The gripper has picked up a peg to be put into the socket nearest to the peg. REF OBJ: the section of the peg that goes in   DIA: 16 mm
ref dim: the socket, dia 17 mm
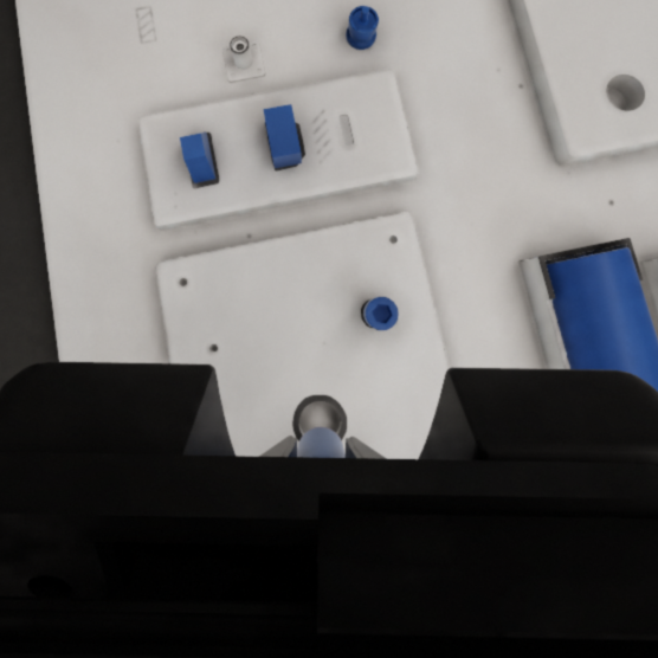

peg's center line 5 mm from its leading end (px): [320, 454]
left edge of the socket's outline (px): [298, 423]
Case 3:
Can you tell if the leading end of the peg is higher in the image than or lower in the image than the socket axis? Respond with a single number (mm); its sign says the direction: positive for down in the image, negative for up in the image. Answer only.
3.1
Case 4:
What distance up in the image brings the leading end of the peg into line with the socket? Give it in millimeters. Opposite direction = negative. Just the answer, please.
3.1
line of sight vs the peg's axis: 13°
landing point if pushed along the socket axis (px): [319, 431]
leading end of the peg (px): [320, 451]
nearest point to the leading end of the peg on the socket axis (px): [321, 441]
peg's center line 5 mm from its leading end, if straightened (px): [320, 455]
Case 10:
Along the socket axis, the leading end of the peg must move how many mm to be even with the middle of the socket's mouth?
Unclear when looking along the axis: probably 14 to 37 mm. A look from the side would help.
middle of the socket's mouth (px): [320, 423]
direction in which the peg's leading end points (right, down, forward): [0.00, 0.19, 0.98]
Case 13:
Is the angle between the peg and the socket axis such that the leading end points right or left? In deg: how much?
1° right
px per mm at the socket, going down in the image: 2.6
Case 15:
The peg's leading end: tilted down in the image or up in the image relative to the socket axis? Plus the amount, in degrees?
1° down
